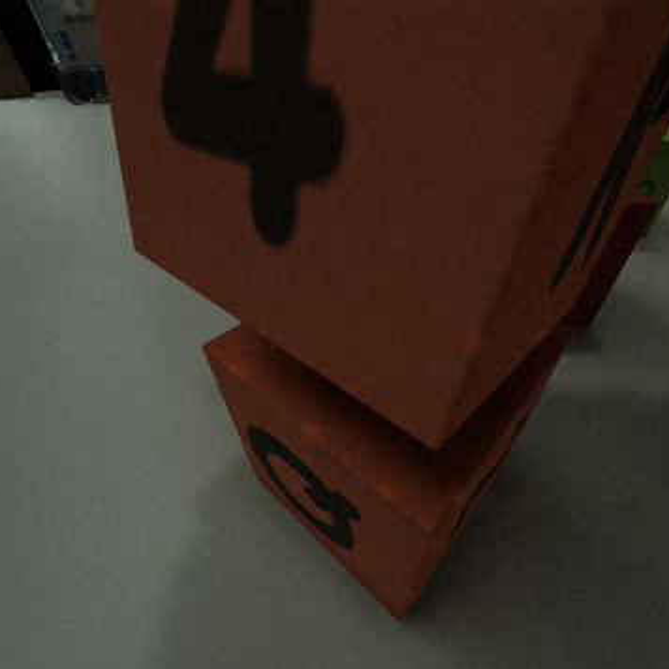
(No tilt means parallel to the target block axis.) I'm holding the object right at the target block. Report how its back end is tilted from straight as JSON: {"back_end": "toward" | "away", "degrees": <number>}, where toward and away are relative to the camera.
{"back_end": "away", "degrees": 11.9}
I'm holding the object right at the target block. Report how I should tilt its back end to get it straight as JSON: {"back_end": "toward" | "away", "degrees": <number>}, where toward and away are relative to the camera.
{"back_end": "toward", "degrees": 11.9}
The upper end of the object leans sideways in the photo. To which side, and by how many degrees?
Right, 9.1°
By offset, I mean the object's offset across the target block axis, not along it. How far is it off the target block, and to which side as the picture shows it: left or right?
3.2 mm to the left
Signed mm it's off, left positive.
3.2 mm
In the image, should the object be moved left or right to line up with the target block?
Right
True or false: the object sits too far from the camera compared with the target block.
False
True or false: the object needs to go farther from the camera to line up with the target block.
True
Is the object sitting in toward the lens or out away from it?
in
